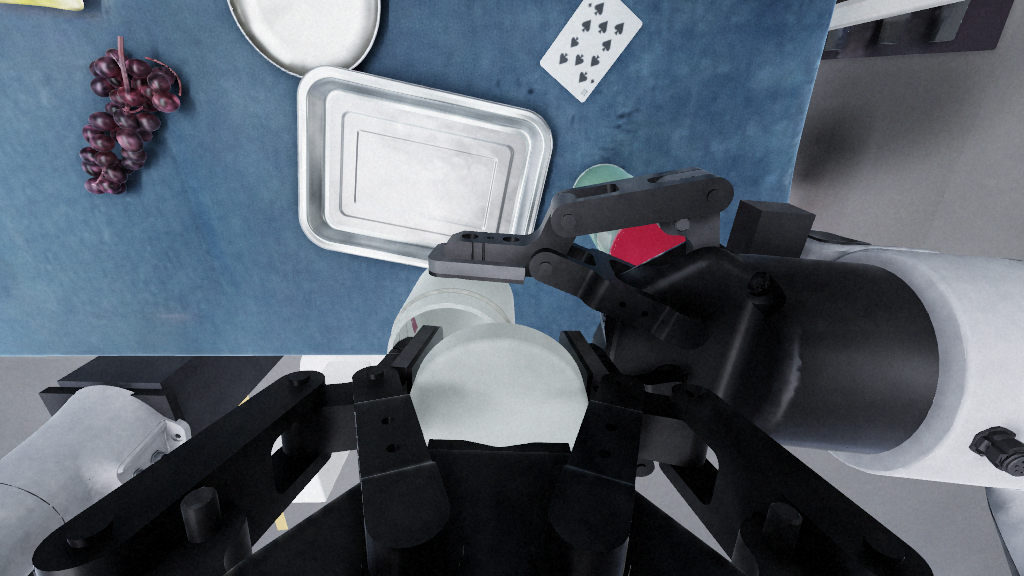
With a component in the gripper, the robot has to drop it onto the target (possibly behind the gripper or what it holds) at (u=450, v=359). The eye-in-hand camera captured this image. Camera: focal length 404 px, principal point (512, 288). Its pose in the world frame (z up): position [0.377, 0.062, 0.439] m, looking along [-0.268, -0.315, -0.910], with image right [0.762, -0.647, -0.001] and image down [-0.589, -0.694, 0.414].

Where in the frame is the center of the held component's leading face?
(499, 396)

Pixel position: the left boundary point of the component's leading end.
(414, 386)

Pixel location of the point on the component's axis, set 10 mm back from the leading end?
(498, 418)

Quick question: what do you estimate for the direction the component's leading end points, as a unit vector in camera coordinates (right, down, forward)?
[-0.01, -0.39, 0.92]

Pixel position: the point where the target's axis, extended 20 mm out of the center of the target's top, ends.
(441, 396)

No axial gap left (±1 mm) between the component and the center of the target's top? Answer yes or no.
No

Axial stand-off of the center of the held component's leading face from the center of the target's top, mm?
19.7 mm

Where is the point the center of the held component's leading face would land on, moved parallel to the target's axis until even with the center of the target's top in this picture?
(500, 360)

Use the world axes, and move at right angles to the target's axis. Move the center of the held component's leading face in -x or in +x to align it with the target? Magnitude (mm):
-x, 13.5 mm

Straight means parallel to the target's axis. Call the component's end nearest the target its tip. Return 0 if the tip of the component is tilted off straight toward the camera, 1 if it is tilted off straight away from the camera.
1

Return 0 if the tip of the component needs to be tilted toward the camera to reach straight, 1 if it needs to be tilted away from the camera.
0

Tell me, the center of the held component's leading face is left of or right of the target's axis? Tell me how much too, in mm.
Right, 17.9 mm

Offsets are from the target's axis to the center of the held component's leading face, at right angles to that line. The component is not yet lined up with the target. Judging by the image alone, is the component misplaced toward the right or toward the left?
Toward the right

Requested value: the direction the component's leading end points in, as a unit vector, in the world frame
[-0.02, -0.02, -1.00]

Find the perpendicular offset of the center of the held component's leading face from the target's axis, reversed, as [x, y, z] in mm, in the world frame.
[-13.5, 12.0, 0.0]

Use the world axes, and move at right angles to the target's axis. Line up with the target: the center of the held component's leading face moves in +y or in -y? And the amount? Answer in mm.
+y, 12.0 mm

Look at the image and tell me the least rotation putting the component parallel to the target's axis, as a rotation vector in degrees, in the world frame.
[1, -1, 0]
